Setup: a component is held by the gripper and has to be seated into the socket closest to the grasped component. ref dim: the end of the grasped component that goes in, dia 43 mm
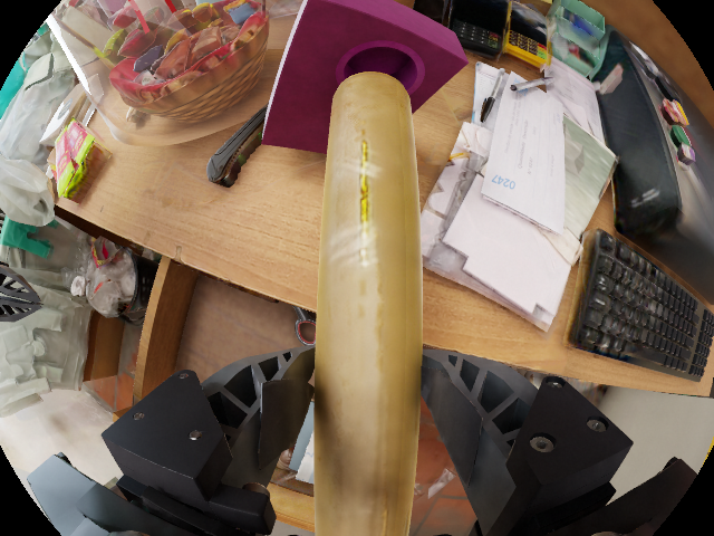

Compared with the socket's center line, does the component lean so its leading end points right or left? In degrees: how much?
2.9° right

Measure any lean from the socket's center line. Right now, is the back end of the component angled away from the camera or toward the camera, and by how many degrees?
Toward the camera, 3.2 degrees

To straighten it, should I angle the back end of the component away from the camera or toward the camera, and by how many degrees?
Away from the camera, 3.2 degrees

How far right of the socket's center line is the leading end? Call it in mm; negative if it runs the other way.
-6.8

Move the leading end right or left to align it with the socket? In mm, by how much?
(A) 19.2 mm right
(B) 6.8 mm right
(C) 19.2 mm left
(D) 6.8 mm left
B

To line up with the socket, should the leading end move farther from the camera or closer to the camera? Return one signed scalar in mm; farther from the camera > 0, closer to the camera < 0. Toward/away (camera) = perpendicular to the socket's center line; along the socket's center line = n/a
1.0
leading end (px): (371, 98)
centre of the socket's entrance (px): (380, 74)
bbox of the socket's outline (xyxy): [343, 46, 417, 98]
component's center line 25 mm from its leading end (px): (371, 130)
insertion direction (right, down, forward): [-0.03, -0.99, 0.15]
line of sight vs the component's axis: 42.9°
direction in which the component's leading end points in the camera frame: [0.03, -0.98, 0.20]
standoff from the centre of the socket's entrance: 21.7 mm
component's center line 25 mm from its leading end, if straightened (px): (374, 131)
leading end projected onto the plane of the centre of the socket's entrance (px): (369, 74)
